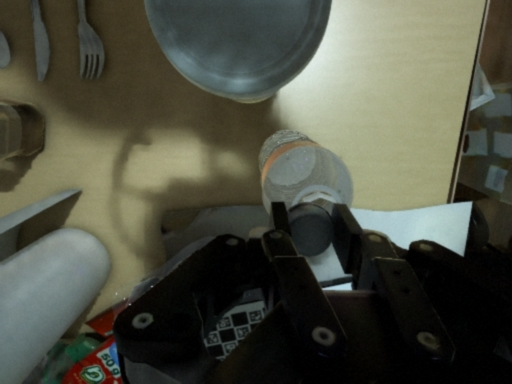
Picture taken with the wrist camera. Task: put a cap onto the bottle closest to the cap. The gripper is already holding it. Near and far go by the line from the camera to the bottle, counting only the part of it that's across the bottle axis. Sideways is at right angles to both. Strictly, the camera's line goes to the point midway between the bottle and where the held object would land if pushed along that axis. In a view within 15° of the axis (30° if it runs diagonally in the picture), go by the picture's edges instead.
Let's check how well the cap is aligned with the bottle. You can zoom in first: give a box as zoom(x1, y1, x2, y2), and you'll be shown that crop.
zoom(240, 140, 380, 280)
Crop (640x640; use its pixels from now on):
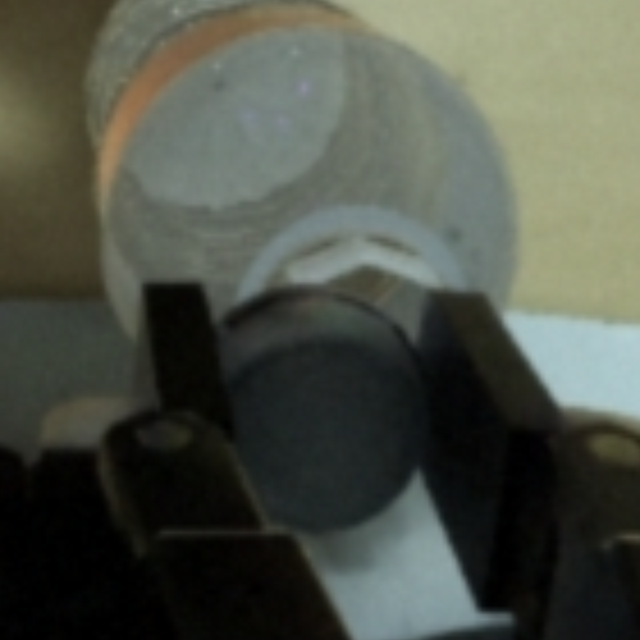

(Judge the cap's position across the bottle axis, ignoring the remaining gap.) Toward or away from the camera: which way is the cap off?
Away from the camera

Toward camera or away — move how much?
1.1 mm toward the camera.
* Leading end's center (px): (303,399)
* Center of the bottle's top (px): (366,346)
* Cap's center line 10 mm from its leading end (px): (317,431)
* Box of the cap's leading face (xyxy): [184, 284, 422, 510]
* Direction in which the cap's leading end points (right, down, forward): [-0.01, -0.26, 0.97]
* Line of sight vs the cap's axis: 23 deg
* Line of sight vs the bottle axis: 23 deg
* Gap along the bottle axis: 3.9 mm
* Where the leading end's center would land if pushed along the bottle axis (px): (298,387)
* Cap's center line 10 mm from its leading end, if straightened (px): (317,432)
